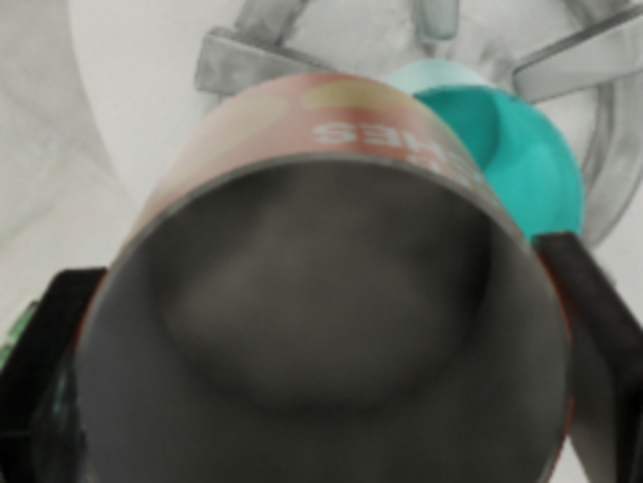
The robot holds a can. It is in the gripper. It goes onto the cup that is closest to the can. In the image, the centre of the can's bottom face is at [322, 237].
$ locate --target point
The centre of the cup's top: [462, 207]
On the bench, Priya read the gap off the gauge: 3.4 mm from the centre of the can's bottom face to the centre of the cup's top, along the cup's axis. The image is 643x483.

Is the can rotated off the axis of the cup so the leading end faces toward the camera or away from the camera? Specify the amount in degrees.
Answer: toward, 1°
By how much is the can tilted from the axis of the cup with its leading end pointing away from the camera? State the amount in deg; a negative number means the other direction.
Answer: -1
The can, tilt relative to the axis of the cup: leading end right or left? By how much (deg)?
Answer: left, 4°
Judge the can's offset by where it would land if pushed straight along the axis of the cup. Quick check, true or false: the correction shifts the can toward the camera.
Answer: True
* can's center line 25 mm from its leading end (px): [324, 294]
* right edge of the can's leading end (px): [489, 218]
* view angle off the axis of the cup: 19°
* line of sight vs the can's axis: 21°
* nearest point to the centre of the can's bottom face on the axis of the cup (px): [463, 213]
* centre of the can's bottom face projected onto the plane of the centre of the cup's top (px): [323, 231]
